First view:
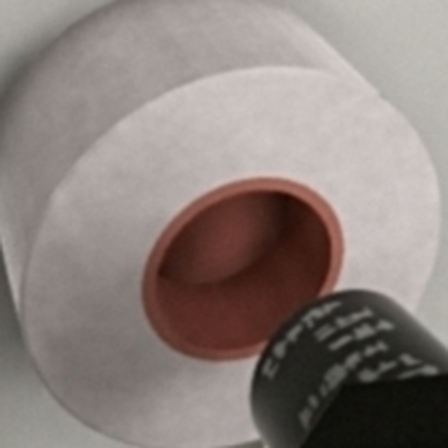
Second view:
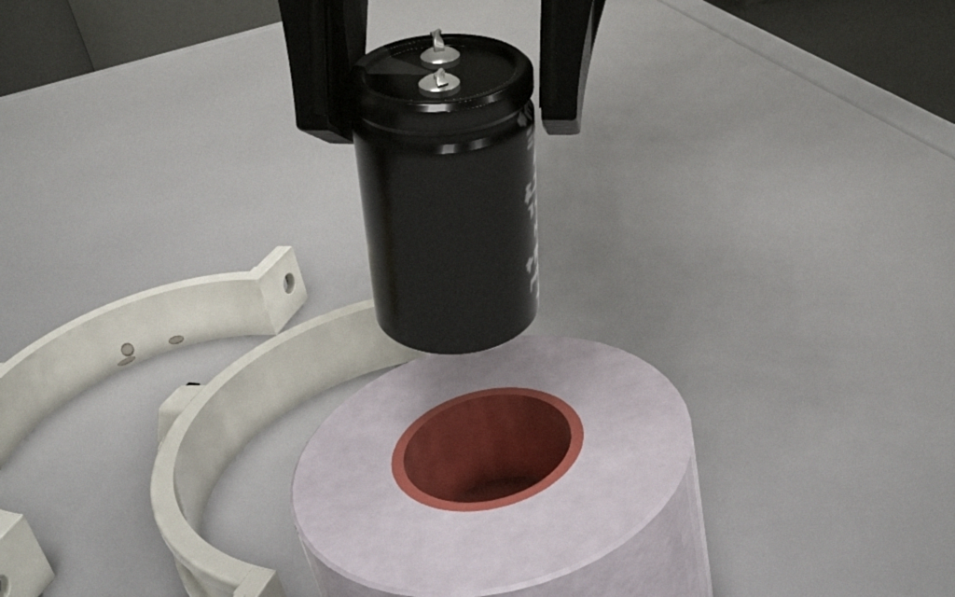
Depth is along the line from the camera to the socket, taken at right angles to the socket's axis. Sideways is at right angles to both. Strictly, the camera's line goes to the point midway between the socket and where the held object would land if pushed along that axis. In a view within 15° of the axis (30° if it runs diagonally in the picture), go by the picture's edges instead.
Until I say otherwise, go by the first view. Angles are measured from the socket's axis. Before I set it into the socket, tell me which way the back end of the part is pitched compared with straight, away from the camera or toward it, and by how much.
Toward the camera by 8°
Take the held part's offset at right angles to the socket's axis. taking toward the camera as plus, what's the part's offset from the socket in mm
+0.7 mm
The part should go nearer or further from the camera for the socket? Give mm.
Further, 0.7 mm.
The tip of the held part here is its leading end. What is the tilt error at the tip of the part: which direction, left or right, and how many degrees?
Left, 5°
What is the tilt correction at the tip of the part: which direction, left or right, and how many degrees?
Right, 5°
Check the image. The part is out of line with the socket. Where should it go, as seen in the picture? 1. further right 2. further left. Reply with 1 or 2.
2
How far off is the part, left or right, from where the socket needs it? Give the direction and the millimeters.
3.7 mm right
